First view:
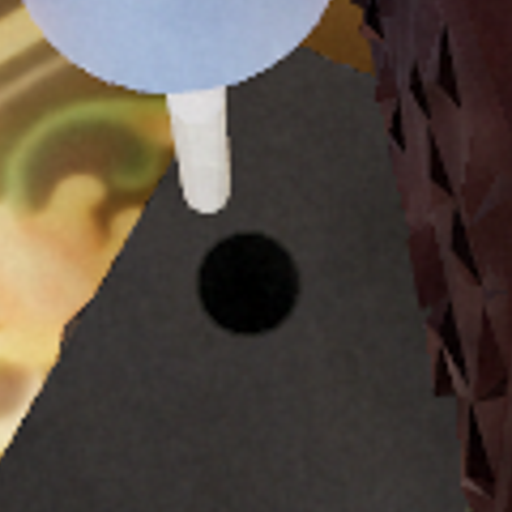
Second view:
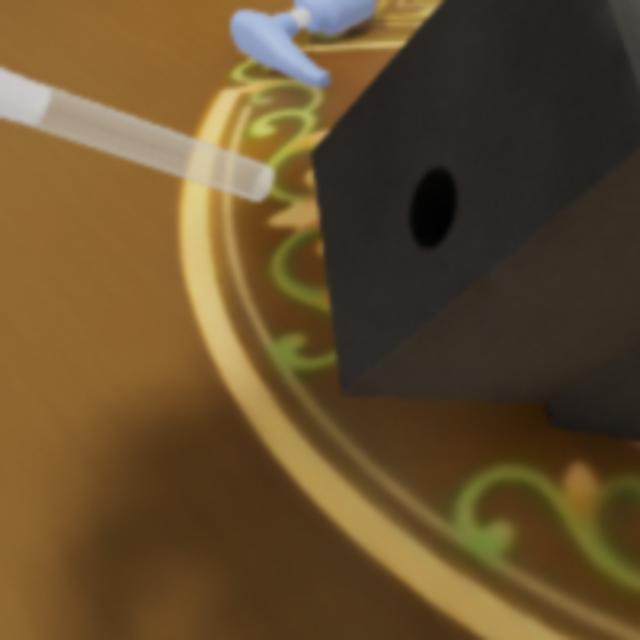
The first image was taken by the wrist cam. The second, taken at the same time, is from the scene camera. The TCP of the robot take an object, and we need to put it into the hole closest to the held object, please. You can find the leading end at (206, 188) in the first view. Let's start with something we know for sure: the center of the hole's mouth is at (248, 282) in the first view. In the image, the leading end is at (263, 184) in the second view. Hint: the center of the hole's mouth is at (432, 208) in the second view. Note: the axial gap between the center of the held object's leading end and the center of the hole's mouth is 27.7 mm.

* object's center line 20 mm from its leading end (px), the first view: (199, 126)
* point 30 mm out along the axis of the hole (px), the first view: (239, 173)
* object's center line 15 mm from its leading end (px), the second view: (149, 144)
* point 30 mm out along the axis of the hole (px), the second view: (237, 171)
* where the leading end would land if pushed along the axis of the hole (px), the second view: (443, 216)
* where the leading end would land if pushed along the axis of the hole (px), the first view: (219, 287)

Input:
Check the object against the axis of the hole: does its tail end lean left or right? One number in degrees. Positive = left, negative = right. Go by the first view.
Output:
0

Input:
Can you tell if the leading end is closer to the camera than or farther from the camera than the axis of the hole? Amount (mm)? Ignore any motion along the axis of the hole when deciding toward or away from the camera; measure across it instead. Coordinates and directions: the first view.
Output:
0.3 mm closer

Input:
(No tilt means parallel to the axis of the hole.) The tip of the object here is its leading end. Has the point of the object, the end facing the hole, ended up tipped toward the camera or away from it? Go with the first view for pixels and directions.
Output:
Away from it
